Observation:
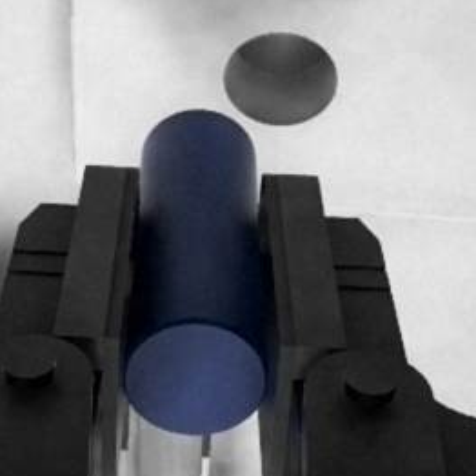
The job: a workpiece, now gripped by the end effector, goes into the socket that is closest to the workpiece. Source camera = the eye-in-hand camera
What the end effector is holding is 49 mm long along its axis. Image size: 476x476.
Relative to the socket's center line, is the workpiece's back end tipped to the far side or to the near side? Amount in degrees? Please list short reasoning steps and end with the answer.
Leading end at (198, 158)
30 mm back along its center line: (196, 280)
If it were straight, that would be at (180, 310)
The difference has a component of 28.3 px to the near side
At about 5.88 px/mm, that's 28.3 / 5.88 = 4.8 mm
Its back end leans asin(4.8 / 30) = 9° that way, so its leading end points to the far side
Answer: near side, 9°
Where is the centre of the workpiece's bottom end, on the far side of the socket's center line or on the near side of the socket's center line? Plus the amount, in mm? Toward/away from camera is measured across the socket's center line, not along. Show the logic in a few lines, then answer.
Leading end at (198, 158), socket at (280, 80)
Gap along the axis ≈ 16.4 mm
Pushed straight in, it lands at (206, 90)
Its miss has a component of 16.0 px to the far side
Scale that way ≈ 5.42 px/mm
Offset = 16.0 / 5.42 = 3.0 mm
Answer: far side, 3.0 mm
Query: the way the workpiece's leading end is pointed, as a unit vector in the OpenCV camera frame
[0.01, -0.46, 0.89]
